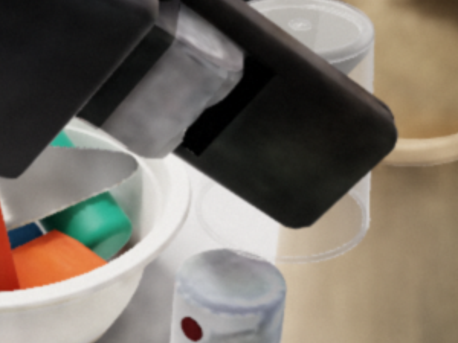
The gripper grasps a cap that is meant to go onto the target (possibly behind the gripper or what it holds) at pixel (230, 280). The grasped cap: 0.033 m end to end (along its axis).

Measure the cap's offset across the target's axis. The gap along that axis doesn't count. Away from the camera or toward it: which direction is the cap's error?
Away from the camera.
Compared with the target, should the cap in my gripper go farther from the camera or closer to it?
It should go closer to the camera.
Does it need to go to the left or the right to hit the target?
left
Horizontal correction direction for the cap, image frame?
left
